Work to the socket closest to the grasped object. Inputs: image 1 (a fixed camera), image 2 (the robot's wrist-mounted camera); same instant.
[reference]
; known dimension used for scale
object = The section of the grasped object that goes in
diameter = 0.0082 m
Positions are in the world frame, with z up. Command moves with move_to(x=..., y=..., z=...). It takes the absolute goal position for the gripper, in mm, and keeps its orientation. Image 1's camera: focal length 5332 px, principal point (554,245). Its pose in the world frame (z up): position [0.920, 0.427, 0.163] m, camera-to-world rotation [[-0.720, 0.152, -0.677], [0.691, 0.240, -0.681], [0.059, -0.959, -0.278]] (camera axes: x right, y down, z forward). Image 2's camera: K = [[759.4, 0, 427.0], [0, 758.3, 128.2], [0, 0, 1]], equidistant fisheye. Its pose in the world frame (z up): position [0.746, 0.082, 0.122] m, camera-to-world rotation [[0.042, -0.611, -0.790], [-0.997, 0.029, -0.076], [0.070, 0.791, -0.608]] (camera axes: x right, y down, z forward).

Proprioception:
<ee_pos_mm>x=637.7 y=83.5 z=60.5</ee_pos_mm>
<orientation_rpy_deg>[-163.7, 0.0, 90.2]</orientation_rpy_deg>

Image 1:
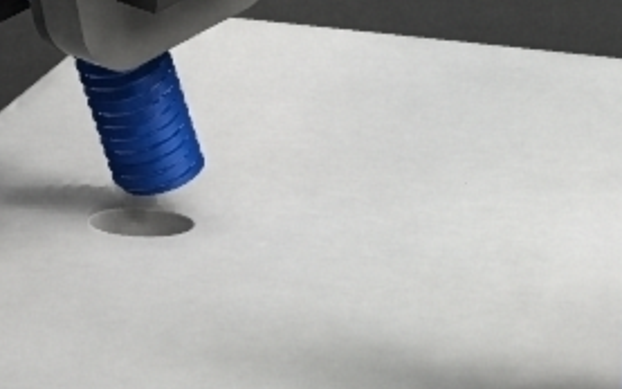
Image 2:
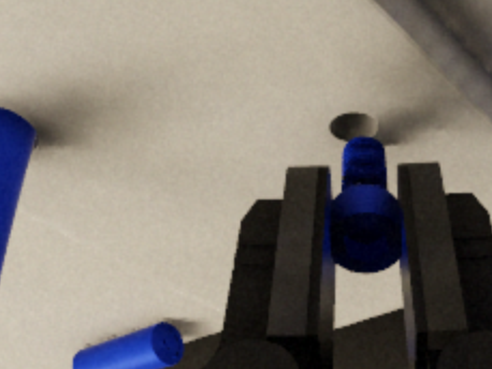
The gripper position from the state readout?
x=637.7 y=83.5 z=60.5
